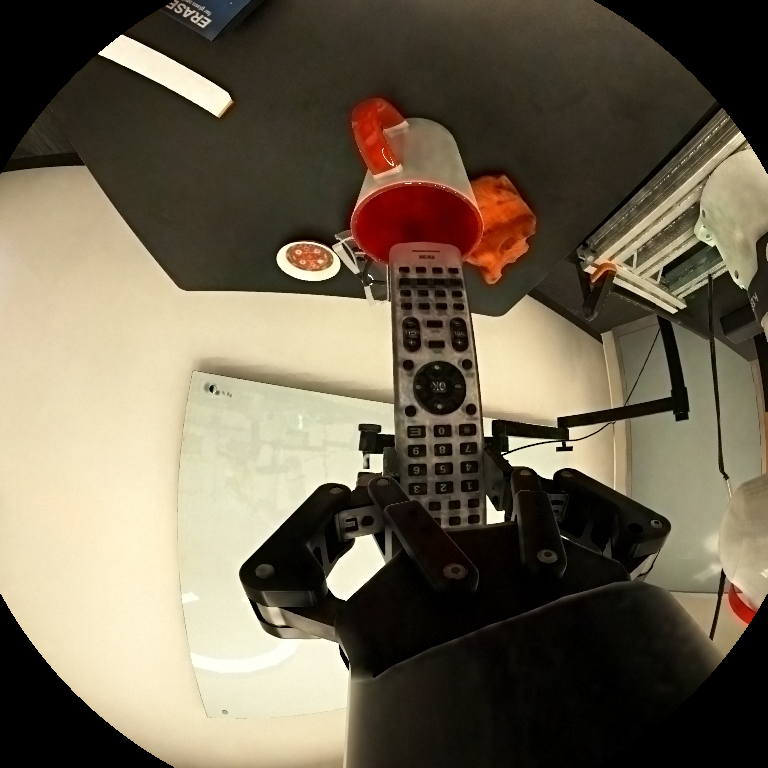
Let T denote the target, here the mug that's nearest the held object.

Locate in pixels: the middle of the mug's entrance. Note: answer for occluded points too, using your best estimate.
[417, 233]

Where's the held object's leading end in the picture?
[423, 247]

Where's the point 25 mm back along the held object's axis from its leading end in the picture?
[426, 276]

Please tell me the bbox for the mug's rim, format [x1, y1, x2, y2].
[354, 185, 478, 268]

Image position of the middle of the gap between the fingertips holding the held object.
[437, 459]

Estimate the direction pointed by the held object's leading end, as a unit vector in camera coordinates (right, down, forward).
[-0.02, -0.97, 0.25]

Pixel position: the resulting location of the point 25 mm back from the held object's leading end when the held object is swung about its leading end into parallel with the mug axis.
[423, 276]

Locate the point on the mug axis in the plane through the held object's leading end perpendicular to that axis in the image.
[417, 239]

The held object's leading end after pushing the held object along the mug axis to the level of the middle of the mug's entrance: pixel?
[423, 241]

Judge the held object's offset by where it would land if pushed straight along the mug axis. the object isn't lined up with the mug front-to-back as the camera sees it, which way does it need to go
forward, toward the camera

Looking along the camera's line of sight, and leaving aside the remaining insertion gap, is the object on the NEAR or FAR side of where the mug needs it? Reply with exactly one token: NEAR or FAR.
FAR

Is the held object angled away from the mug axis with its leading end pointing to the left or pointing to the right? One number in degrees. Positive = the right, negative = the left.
-4

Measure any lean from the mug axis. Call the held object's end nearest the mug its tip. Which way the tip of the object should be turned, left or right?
It should be turned to the right.

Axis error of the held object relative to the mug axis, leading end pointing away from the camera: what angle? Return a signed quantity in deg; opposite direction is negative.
0
